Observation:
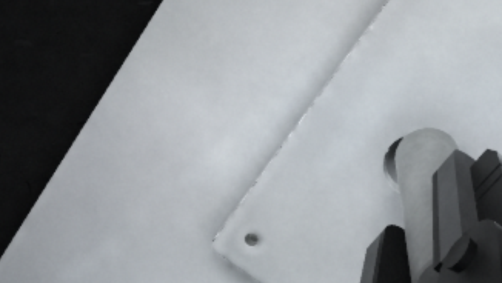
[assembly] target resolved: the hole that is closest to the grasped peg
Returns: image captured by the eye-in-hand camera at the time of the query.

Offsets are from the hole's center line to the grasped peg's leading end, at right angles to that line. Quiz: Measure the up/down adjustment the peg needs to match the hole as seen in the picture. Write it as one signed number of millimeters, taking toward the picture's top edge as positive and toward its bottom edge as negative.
-5.3 mm
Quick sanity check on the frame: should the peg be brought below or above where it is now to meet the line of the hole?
Below
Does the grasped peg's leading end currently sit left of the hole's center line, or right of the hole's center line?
right
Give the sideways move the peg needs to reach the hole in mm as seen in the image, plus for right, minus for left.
-3.5 mm
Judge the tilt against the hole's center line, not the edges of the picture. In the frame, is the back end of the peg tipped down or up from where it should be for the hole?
down
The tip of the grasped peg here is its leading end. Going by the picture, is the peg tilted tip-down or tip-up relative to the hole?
tip-up
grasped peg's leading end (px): (426, 156)
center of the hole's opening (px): (414, 166)
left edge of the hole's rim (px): (383, 166)
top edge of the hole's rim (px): (414, 135)
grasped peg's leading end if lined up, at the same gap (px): (413, 176)
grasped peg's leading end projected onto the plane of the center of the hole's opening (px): (427, 147)
